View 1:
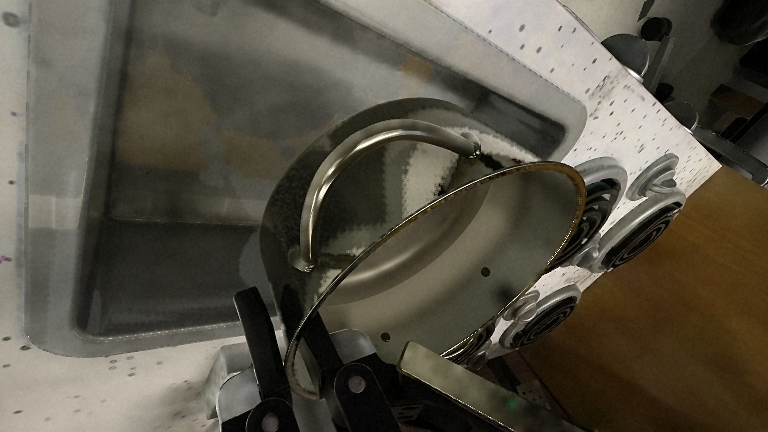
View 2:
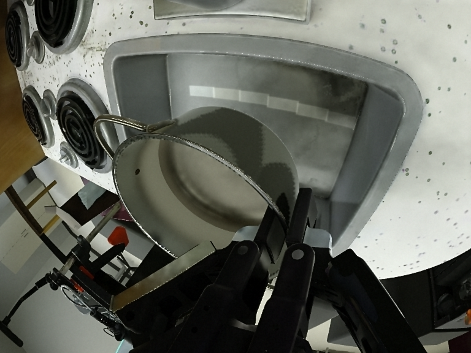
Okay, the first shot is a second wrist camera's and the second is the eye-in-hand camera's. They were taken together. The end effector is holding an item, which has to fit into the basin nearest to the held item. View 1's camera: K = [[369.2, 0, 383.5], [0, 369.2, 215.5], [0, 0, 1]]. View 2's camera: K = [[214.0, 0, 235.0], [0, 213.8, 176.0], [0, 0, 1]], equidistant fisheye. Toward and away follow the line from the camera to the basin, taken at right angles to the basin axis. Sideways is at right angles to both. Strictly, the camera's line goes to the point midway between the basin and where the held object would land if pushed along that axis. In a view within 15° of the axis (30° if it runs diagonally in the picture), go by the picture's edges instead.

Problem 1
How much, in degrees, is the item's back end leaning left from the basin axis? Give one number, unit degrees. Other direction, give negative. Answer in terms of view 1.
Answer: -1
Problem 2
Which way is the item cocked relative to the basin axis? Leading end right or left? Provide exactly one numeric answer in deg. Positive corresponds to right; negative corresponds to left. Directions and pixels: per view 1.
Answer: -1
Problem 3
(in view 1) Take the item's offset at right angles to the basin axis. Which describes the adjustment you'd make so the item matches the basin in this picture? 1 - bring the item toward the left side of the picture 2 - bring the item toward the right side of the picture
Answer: 1
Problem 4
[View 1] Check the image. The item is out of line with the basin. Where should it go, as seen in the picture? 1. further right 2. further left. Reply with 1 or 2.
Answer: 2
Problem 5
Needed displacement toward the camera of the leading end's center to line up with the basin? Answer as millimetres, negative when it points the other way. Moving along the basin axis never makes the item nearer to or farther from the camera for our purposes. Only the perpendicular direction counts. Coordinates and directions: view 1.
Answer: -9.5
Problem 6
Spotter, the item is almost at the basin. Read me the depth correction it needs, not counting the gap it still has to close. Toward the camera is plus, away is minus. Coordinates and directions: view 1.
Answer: -9.5 mm
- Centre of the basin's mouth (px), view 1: (371,216)
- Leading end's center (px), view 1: (376,201)
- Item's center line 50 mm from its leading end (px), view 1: (433,279)
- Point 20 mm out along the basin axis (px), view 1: (390,244)
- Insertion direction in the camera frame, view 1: [-0.46, -0.66, 0.59]
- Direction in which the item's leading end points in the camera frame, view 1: [-0.48, -0.65, 0.59]
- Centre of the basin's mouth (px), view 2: (224,158)
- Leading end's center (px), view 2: (228,171)
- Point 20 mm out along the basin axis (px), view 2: (212,173)
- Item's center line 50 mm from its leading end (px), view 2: (196,215)
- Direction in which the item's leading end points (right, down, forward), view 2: [0.38, -0.59, 0.71]
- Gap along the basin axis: 1.4 mm
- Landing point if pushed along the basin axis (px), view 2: (228,170)
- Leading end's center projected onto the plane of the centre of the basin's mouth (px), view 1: (374,200)
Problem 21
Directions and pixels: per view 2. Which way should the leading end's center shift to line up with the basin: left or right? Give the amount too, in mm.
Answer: Left, 8.4 mm
